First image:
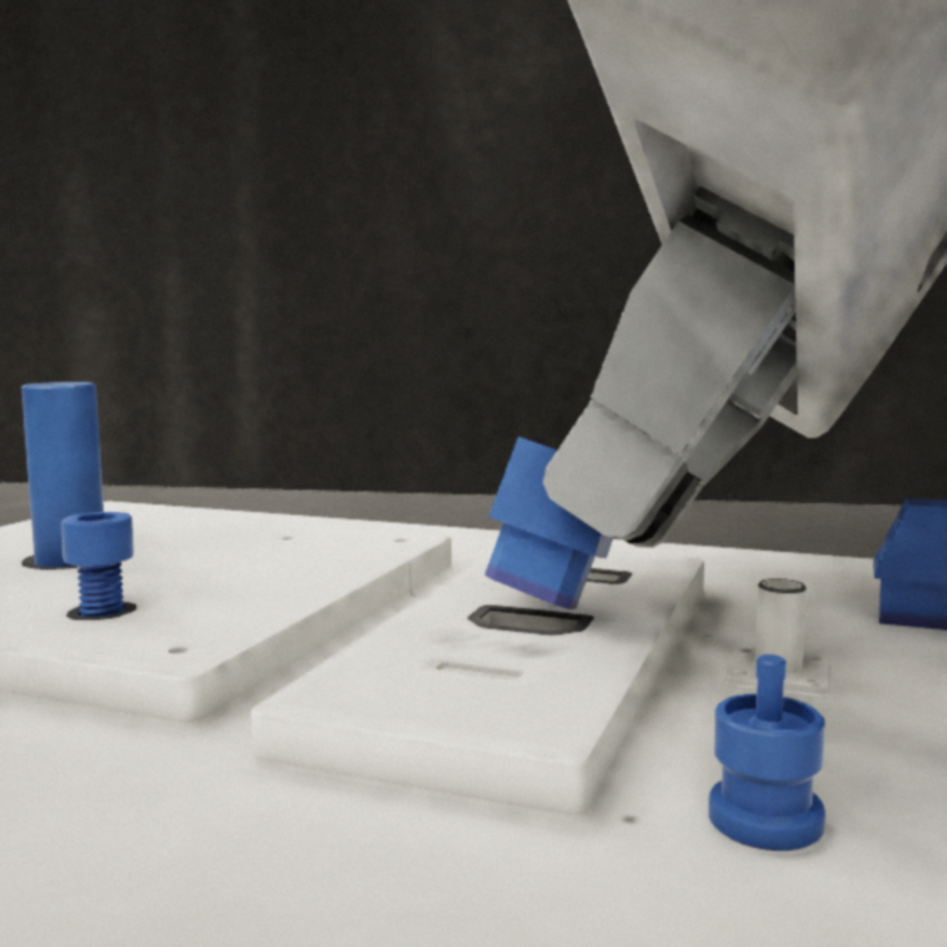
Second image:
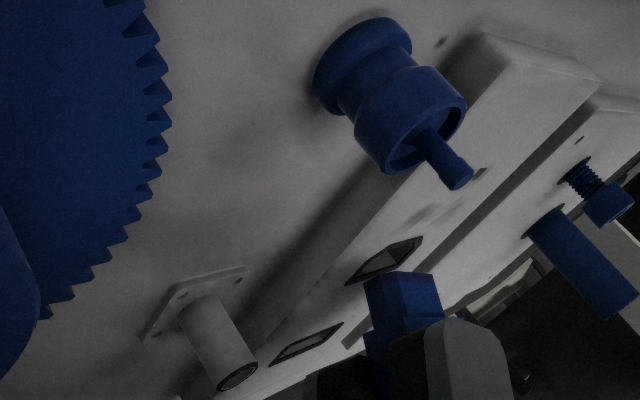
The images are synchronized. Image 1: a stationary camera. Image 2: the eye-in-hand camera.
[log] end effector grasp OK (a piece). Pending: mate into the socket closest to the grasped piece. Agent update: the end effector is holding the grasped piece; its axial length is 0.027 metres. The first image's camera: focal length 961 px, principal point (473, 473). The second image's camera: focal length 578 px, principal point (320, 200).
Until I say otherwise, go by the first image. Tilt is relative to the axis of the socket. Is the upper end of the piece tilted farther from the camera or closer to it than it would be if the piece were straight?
farther

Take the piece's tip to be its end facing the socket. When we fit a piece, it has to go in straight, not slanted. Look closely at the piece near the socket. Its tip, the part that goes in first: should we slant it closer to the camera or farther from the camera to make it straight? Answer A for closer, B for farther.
B

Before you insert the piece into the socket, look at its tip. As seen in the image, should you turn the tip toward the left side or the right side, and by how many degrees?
The right side, 20 degrees

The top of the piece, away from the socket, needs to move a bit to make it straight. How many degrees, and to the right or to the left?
20° to the left
